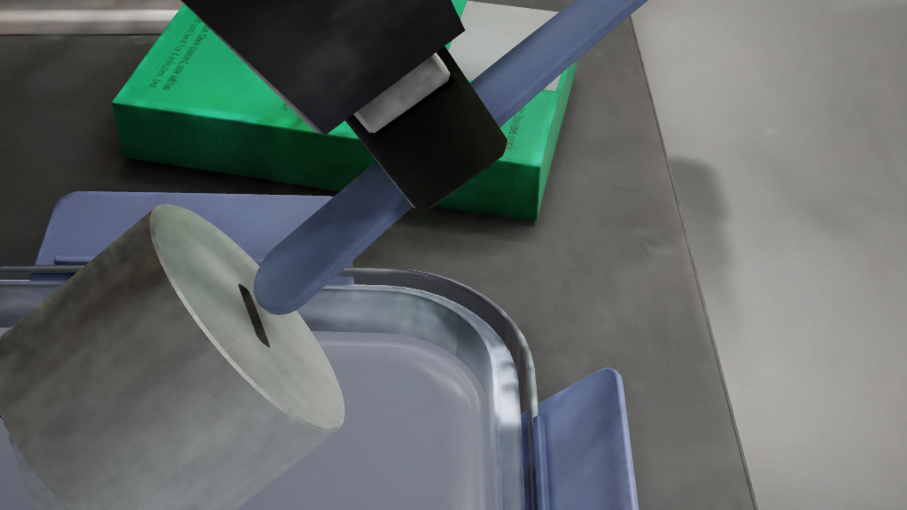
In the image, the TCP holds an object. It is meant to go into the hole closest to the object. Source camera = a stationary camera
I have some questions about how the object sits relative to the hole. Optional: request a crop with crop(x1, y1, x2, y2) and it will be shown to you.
crop(200, 150, 450, 400)
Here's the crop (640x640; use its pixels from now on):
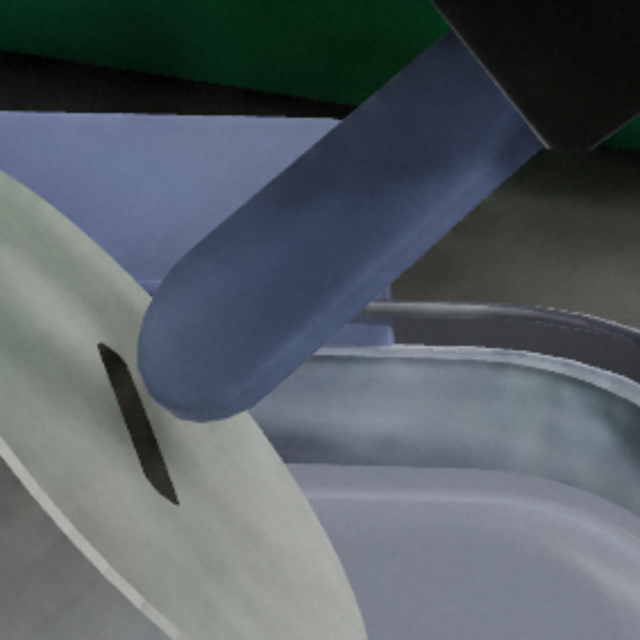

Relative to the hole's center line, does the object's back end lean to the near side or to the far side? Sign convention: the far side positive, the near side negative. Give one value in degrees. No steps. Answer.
+3

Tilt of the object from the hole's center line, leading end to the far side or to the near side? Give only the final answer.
Near side

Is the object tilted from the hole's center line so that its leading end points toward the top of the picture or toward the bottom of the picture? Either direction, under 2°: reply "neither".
neither

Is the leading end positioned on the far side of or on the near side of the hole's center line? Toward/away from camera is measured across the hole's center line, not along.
Near side

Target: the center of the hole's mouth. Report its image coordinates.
(137, 420)

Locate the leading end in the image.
(149, 389)

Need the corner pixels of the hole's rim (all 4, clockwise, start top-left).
(92, 334), (126, 360), (183, 510), (148, 485)

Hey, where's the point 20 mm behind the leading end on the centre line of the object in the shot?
(348, 222)

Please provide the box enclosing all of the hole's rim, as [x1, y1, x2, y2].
[92, 334, 183, 510]

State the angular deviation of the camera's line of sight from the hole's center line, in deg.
73

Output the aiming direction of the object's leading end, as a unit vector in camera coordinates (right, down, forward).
[-0.76, 0.64, 0.08]

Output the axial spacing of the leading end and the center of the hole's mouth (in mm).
2.6

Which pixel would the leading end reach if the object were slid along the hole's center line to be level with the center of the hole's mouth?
(123, 410)

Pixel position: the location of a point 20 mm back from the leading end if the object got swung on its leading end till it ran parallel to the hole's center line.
(349, 228)
